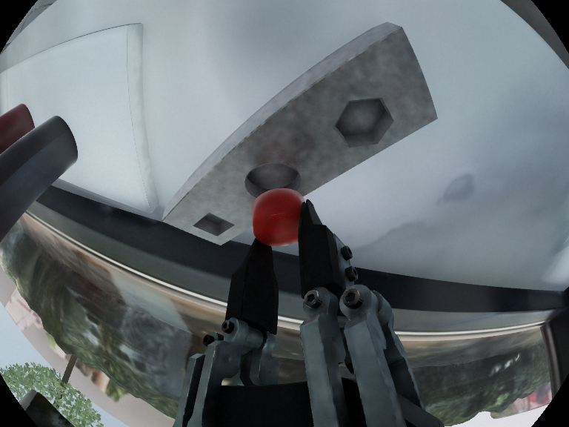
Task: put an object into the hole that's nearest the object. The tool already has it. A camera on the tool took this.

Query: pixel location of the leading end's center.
[278, 207]
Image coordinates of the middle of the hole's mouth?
[273, 183]
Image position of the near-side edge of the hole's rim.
[271, 162]
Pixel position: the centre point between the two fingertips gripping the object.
[284, 214]
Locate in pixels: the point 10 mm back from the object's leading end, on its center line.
[281, 221]
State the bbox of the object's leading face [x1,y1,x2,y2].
[251, 188, 305, 224]
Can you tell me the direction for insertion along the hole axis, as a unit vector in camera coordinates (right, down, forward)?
[-0.08, -0.81, 0.57]
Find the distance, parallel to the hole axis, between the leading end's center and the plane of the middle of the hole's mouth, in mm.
13 mm
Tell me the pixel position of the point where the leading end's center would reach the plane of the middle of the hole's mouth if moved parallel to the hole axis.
[276, 190]
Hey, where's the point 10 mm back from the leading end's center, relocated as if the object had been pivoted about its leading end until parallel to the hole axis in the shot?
[279, 222]
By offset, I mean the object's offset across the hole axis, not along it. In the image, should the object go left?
Yes
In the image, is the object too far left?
No
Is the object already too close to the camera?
No
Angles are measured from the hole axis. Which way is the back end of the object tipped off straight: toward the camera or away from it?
The back end is tipped toward the camera.
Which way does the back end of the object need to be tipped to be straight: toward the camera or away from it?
The back end needs to be tipped away from the camera.
